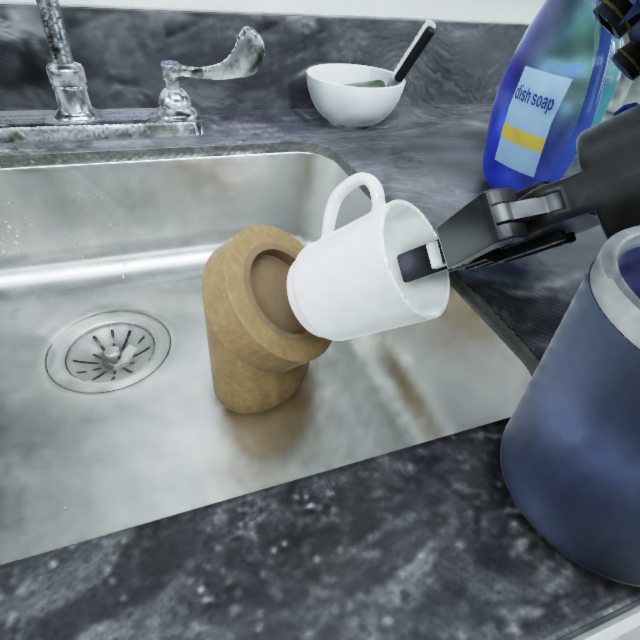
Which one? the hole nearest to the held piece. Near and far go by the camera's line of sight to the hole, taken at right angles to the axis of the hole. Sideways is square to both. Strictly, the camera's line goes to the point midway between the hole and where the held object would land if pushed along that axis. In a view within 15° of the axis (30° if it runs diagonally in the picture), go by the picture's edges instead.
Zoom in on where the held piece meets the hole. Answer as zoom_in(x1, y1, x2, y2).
zoom_in(190, 210, 430, 450)
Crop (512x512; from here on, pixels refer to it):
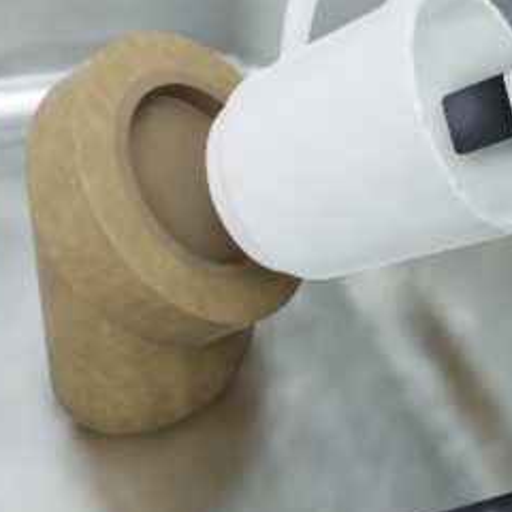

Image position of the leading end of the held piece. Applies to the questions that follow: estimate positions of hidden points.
[271, 184]

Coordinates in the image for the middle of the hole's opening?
[206, 172]

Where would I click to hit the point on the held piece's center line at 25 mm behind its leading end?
[323, 164]

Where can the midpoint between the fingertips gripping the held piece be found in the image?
[464, 126]

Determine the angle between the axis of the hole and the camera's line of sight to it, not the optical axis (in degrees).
50 degrees

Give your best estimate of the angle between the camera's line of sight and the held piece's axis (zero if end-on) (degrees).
50 degrees

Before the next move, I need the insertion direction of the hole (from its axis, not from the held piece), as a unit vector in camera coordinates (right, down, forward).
[-0.71, 0.34, 0.62]

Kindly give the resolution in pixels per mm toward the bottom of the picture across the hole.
2.6

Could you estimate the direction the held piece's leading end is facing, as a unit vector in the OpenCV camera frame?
[-0.72, 0.24, 0.65]

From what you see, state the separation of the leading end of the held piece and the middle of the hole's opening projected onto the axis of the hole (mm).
33 mm

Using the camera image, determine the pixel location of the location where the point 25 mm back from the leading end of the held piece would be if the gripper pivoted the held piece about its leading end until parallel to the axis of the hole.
[323, 157]

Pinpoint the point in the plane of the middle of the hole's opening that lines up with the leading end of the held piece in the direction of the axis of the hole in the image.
[210, 216]

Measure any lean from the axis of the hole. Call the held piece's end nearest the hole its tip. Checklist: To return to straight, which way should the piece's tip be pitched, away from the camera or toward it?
The tip should be pitched 3° toward the camera.

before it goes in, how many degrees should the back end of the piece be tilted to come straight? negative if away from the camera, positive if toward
-3°

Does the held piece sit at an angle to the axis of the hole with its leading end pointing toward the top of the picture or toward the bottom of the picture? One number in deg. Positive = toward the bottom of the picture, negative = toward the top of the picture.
-5

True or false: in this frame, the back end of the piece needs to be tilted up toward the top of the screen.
True

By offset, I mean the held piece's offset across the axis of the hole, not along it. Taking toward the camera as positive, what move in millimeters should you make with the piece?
-10 mm

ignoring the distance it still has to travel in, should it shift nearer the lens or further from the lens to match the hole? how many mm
further from the lens, 10 mm

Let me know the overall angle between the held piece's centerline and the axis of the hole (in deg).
6 degrees
